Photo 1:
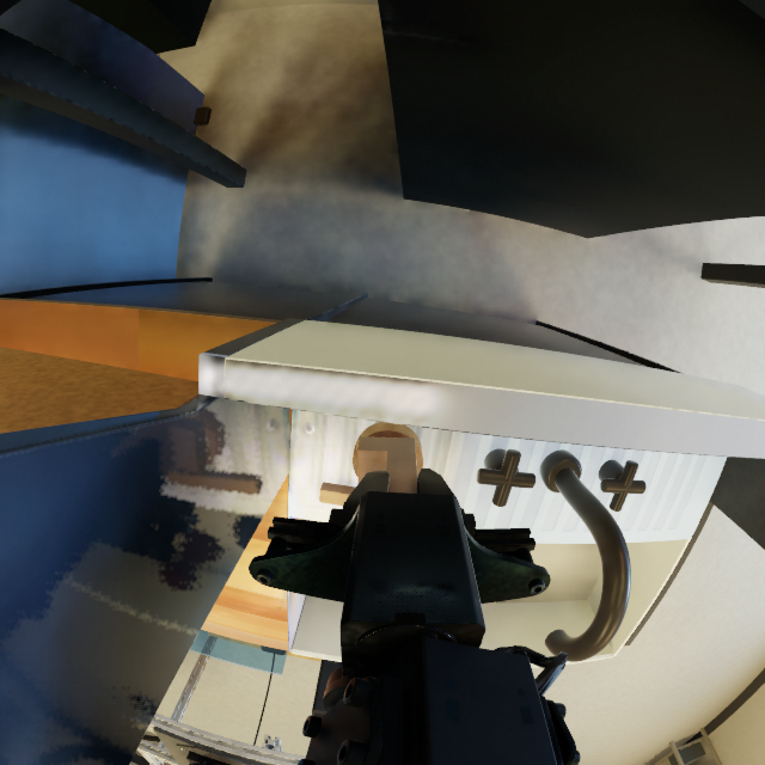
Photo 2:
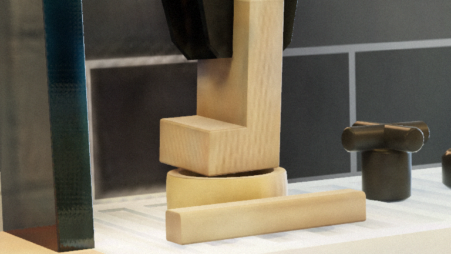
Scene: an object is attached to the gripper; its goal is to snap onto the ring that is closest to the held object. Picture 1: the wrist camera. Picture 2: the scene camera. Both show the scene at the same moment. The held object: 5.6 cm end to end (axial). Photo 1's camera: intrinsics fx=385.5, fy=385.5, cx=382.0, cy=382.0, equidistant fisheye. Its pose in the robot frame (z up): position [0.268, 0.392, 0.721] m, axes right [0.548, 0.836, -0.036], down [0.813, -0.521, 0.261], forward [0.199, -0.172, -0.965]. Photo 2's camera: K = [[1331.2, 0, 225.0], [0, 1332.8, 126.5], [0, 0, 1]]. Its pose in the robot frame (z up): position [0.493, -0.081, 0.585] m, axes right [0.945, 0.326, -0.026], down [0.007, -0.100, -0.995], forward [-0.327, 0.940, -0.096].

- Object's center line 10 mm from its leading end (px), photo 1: (386, 469)
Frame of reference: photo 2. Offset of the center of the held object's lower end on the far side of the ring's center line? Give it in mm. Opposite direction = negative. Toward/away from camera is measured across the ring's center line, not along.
2.5
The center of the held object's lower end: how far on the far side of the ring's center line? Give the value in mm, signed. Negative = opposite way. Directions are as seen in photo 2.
2.5
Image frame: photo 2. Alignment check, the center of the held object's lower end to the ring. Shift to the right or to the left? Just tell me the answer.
Right
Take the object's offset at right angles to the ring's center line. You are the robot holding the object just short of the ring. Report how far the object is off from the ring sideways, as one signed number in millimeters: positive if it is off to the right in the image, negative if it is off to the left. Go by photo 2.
-2.5 mm
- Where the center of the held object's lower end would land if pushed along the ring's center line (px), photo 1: (387, 457)
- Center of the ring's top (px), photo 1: (387, 463)
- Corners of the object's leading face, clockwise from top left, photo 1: (359, 436), (415, 437), (412, 480), (360, 479)
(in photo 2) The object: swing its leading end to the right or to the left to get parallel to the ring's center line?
Right
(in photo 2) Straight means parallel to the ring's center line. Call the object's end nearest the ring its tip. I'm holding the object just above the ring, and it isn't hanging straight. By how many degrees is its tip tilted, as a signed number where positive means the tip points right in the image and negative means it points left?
-2.7°
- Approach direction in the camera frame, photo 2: [0.03, 1.00, 0.10]
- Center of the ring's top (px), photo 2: (226, 172)
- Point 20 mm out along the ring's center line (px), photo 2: (224, 112)
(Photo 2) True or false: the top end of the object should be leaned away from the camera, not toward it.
True
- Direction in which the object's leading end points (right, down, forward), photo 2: [-0.02, 0.99, 0.17]
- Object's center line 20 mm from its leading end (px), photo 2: (220, 105)
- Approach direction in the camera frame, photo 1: [0.04, -0.26, 0.96]
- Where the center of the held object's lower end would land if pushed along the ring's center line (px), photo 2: (219, 171)
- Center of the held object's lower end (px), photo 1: (387, 459)
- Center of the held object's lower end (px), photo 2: (219, 165)
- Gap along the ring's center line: 2.2 mm
